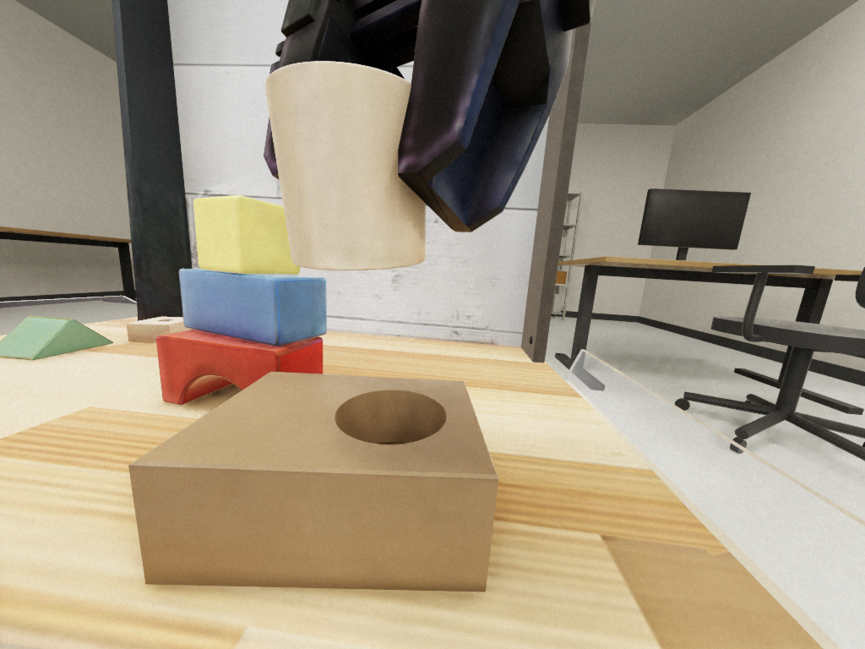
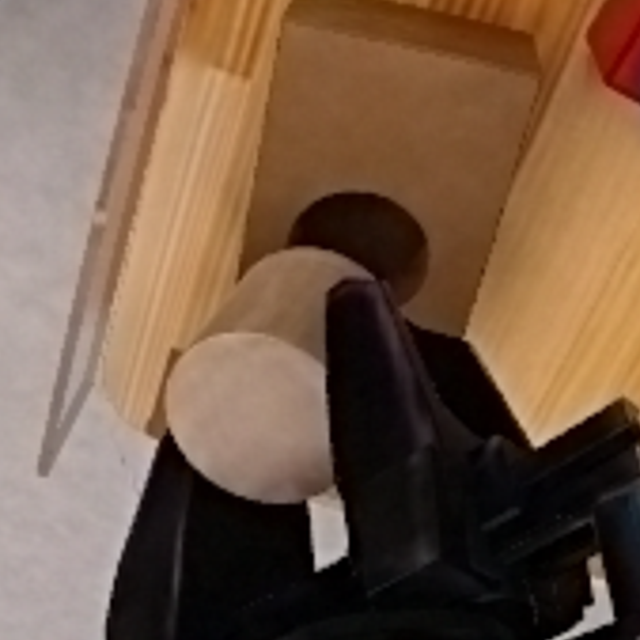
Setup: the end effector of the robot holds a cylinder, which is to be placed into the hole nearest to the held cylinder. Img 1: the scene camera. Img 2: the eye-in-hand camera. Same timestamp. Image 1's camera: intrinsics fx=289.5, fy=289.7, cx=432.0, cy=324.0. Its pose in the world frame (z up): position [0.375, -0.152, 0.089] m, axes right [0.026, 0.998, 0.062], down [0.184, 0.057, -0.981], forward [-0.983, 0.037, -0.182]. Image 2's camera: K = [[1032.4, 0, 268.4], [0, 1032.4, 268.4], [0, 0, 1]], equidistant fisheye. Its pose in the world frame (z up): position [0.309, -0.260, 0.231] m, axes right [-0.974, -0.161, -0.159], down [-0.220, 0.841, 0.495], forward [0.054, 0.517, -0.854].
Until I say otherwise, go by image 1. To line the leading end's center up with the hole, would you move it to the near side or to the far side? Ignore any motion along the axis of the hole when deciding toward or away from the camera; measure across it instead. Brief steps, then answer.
Image 1: leading end at (362, 260), hole at (392, 412)
Image 2: leading end at (315, 326), hole at (357, 256)
Let g be the gap along the axis, d the offset away from image 1's camera, and s the offset to the right in image 1
s ≈ -8.2 mm
In image 1 it looks 32.2 mm out along the axis: 0.89 g + 0.46 d + 0.03 s = 32.2
In image 2 it looks -4.8 mm across the axis (right is positive): 1.0 d + 0.09 s = -4.8
Solving: g = 38.6 mm, d = -4.1 mm
Final answer: Far side

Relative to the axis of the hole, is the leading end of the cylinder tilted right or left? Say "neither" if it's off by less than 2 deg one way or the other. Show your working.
Leading end at (362, 260)
20 mm back along its center line: (354, 158)
If it were straight, that would be at (363, 163)
The difference has a component of 8.2 px left
At about 5.08 px/mm, that's 8.2 / 5.08 = 1.6 mm
Its tail end leans asin(1.6 / 20) = 5° that way, so its leading end points right
Final answer: Right

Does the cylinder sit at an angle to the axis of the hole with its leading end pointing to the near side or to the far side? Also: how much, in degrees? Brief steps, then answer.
If it were straight, the cylinder would be seen about 91° from end-on
It's seen about 83° from end-on
Its tail end leans 91 - 83 = 8° to the near side, so its leading end points to the far side
Final answer: Far side, 8 deg

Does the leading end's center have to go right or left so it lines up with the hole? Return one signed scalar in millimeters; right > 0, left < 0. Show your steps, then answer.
Leading end at (362, 260), hole at (392, 412)
Gap along the axis ≈ 38.7 mm
Pushed straight in, it lands at (359, 421)
Its miss has a component of 32.6 px left
Scale that way ≈ 3.98 px/mm
Offset = 32.6 / 3.98 = 8.2 mm
Final answer: 8.2
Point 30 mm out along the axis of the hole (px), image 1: (396, 299)
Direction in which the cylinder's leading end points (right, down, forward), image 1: [-0.01, 0.94, 0.34]
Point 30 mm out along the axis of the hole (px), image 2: (342, 340)
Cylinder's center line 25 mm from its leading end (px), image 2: (268, 405)
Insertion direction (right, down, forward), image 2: [0.16, -0.50, 0.85]
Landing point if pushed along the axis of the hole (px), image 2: (338, 218)

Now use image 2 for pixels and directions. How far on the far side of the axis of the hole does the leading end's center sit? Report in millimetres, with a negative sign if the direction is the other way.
-7.7

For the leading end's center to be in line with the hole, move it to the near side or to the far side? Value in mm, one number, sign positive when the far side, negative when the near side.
7.7
